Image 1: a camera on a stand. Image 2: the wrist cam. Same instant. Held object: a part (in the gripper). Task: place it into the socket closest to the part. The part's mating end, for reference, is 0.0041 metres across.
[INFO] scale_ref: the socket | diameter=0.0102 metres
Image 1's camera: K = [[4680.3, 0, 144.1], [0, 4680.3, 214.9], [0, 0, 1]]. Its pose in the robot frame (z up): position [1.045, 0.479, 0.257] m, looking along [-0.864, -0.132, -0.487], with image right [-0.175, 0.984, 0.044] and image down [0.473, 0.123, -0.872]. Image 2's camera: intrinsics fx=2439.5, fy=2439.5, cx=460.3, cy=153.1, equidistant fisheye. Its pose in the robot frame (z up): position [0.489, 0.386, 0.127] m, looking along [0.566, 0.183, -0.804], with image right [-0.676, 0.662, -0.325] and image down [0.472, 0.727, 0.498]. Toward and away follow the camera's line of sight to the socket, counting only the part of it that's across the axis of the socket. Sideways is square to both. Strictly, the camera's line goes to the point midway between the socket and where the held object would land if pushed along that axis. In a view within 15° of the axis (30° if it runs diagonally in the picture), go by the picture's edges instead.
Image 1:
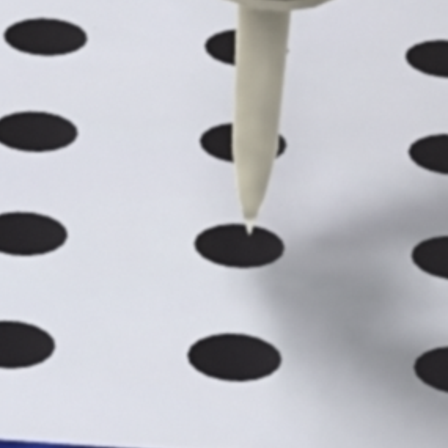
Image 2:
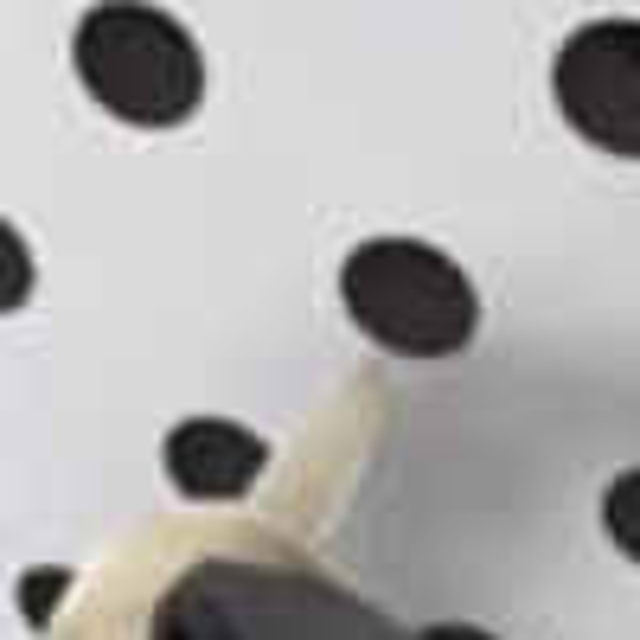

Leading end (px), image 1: [249, 235]
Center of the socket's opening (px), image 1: [239, 245]
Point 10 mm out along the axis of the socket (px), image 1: [244, 167]
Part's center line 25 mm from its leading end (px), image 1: [262, 30]
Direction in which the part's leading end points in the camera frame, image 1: [-0.05, 0.90, 0.44]
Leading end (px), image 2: [384, 349]
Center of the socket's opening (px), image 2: [408, 298]
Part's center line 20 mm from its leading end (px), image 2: [283, 521]
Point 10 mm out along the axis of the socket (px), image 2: [356, 381]
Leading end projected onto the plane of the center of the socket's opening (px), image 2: [398, 327]
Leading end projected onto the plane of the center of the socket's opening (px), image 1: [247, 257]
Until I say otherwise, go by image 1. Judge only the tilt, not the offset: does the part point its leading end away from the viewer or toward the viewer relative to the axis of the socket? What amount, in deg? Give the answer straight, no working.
Toward, 3°
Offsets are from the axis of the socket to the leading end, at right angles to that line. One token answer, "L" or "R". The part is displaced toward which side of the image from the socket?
R
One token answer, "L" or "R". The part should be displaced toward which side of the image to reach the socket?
L
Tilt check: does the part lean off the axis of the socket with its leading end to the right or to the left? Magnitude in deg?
0°
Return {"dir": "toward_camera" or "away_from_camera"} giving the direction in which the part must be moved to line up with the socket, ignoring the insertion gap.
{"dir": "away_from_camera"}
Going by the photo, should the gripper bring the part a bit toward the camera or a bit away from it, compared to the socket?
A bit away from the camera, 2.5 mm.
